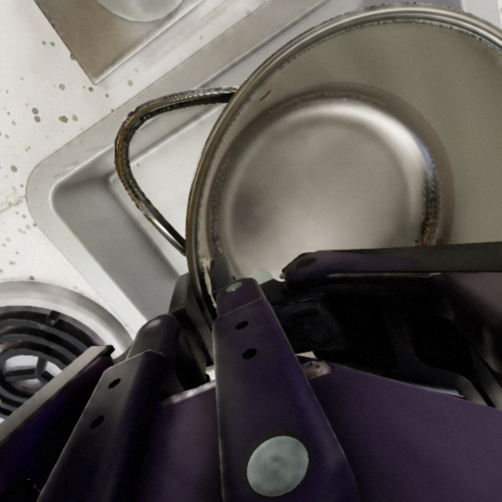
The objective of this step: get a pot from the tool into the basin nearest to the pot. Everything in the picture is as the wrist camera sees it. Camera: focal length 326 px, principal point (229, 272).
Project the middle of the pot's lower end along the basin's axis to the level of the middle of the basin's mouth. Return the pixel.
(308, 206)
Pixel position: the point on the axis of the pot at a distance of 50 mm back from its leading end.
(370, 232)
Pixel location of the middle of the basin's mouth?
(285, 214)
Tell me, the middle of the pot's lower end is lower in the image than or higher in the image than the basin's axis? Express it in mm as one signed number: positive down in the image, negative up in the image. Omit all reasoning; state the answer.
-4.7
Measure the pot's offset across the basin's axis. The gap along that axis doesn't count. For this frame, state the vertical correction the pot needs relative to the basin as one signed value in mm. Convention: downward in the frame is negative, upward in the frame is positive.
-4.7 mm
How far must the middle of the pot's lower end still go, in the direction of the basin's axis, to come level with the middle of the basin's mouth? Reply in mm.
25.9 mm
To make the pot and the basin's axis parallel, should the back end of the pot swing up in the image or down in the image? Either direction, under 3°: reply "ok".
down
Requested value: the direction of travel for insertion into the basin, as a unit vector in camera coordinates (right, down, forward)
[-0.03, -0.45, 0.89]
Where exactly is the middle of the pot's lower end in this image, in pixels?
(320, 220)
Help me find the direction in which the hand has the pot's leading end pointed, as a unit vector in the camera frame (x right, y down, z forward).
[-0.08, -0.24, 0.97]
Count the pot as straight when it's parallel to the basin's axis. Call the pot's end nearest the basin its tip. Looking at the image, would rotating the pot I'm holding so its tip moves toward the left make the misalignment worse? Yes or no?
Yes
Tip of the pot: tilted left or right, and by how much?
Left by 3°
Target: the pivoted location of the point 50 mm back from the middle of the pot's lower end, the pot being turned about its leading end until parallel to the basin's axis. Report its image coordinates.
(358, 261)
